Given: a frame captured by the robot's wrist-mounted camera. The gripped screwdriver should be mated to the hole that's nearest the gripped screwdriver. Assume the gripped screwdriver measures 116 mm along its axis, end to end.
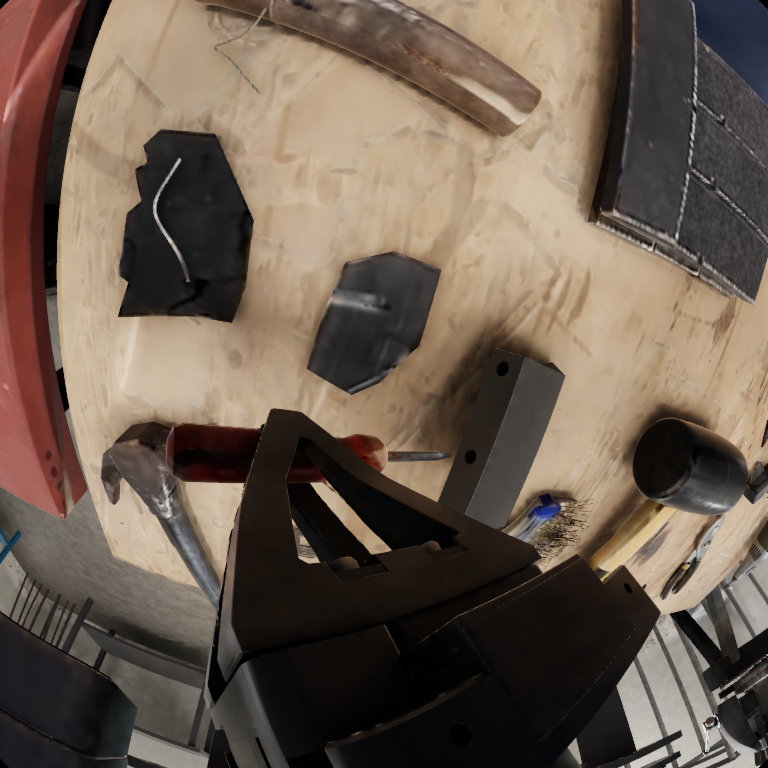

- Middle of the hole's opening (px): (470, 456)
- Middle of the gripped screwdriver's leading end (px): (450, 455)
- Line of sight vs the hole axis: 41°
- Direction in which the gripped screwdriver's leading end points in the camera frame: [0.79, 0.11, 0.60]
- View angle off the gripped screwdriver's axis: 42°
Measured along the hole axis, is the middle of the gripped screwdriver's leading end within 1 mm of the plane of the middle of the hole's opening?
No
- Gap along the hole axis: 14 mm
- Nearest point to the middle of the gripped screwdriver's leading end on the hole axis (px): (450, 455)
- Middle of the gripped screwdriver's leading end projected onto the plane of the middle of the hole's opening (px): (469, 457)
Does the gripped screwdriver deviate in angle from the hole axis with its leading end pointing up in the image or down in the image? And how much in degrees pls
5° up
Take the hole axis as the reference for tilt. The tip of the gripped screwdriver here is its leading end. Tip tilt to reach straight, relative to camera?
2° toward the camera.
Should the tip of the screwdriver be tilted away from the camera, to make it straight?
No
